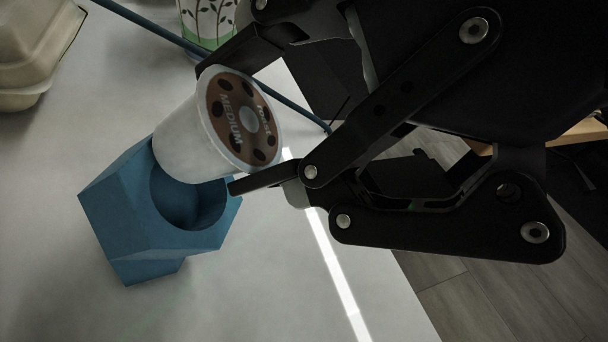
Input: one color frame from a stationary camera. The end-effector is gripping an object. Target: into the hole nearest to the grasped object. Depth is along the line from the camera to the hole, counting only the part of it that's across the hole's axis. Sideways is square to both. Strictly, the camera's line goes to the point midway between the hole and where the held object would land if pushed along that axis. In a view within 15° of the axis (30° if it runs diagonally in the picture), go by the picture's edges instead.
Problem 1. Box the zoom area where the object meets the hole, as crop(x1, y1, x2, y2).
crop(30, 10, 330, 310)
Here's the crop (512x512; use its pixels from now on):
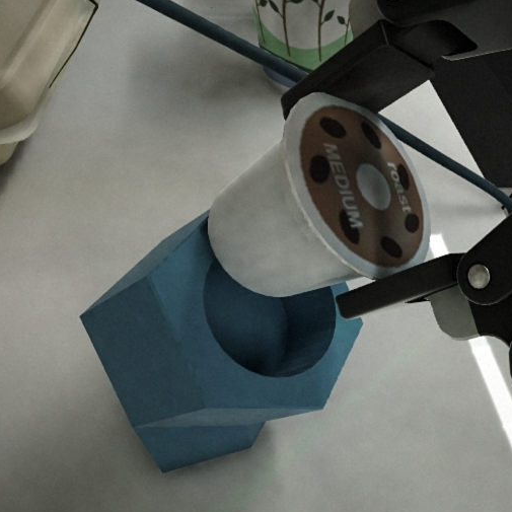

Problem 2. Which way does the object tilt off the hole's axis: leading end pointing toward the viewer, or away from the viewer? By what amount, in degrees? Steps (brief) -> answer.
Leading end at (266, 240)
30 mm back along its center line: (333, 205)
If it were straight, that would be at (332, 204)
The difference has a component of 0.8 px away from the viewer
At about 2.46 px/mm, that's 0.8 / 2.46 = 0.3 mm
Its rear end leans asin(0.3 / 30) = 1° that way, so its leading end points toward the viewer
Final answer: Toward, 1°
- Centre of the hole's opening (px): (278, 304)
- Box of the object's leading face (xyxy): [205, 184, 315, 297]
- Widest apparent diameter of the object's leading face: 126 px
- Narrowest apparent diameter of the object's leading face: 96 px
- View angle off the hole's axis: 38°
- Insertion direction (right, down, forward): [-0.83, 0.29, 0.49]
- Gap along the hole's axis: 2.6 mm
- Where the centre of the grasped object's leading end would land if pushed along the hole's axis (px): (261, 243)
